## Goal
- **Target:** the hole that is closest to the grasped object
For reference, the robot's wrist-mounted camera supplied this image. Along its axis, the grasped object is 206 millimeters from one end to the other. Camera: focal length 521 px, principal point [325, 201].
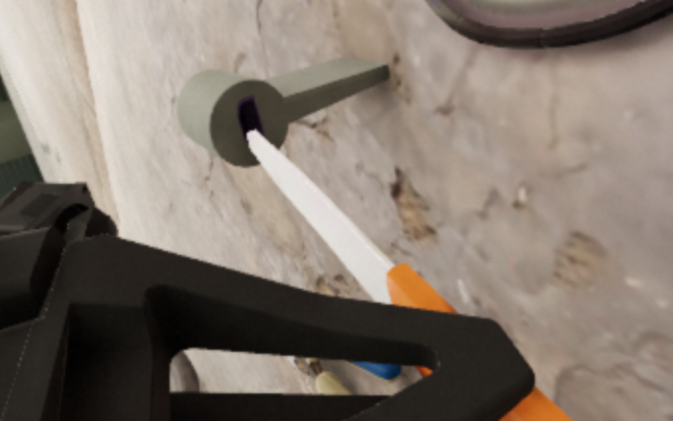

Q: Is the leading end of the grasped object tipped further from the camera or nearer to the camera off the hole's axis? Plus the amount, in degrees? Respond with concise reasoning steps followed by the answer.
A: Leading end at [250, 140]
50 mm back along its center line: [302, 198]
If it were straight, that would be at [322, 175]
The difference has a component of 6.8 px nearer to the camera
At about 2.6 px/mm, that's 6.8 / 2.6 = 2.6 mm
Its rear end leans asin(2.6 / 50) = 3° that way, so its leading end points further from the camera
Answer: further, 3°
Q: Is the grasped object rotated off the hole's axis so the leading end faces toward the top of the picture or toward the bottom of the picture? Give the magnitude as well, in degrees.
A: up, 10°
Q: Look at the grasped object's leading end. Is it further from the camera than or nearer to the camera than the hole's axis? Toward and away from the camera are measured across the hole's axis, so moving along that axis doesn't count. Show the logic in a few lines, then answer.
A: Leading end at [250, 140], hole at [251, 124]
Gap along the axis ≈ 12.6 mm
Pushed straight in, it lands at [236, 133]
Its miss has a component of 10.5 px nearer to the camera
Scale that way ≈ 2.24 px/mm
Offset = 10.5 / 2.24 = 4.7 mm
Answer: nearer
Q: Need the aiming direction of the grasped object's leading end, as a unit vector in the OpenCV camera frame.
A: [-0.43, -0.45, 0.78]
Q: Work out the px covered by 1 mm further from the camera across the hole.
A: 2.2
